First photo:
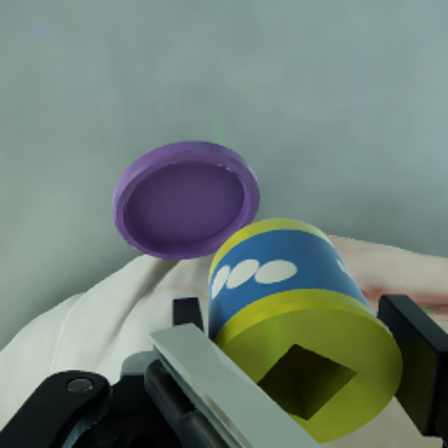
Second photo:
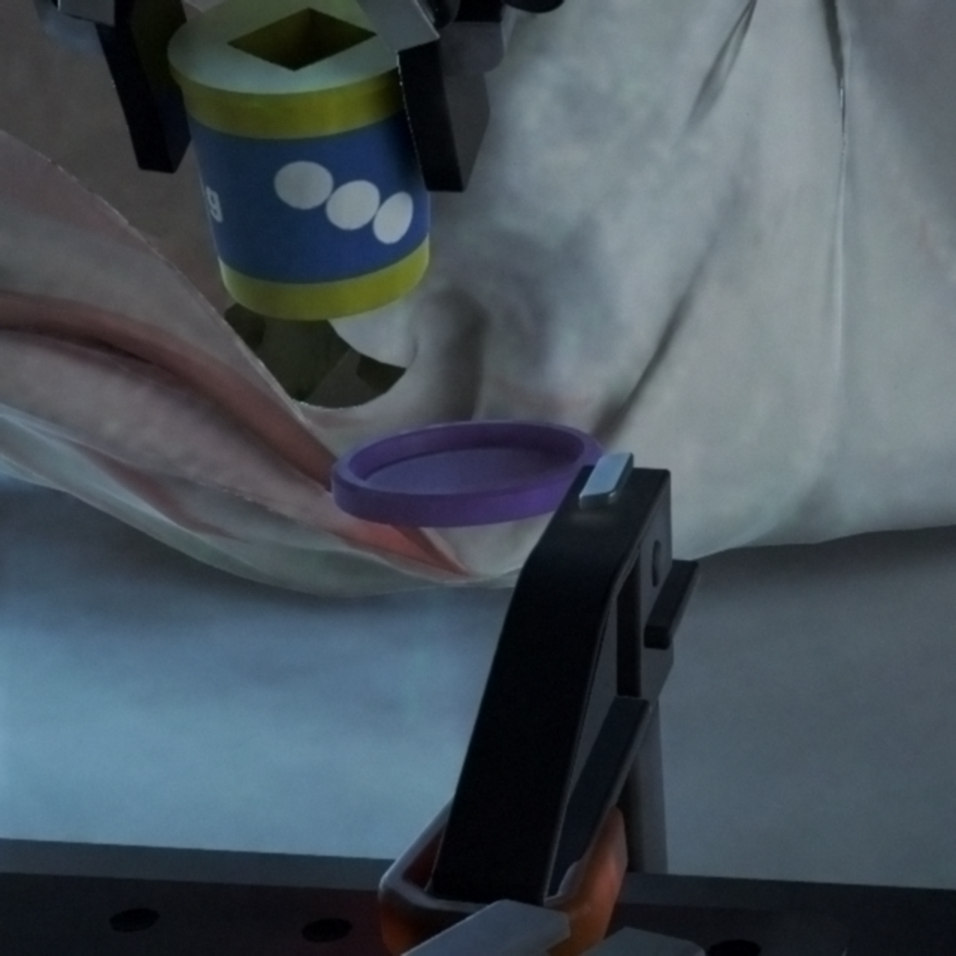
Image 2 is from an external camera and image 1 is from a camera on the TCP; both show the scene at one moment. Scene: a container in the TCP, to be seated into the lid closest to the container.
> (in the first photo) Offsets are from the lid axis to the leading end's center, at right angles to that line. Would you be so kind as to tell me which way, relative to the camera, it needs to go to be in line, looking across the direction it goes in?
Away from the camera
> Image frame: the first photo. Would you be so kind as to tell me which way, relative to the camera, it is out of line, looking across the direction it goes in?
Toward the camera
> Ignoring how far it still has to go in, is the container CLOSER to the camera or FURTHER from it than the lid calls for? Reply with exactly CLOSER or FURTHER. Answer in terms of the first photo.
CLOSER
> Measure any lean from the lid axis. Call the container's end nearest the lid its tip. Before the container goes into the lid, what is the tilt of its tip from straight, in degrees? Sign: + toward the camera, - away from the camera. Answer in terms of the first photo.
-15°
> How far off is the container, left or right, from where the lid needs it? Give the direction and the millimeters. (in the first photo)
22.8 mm right
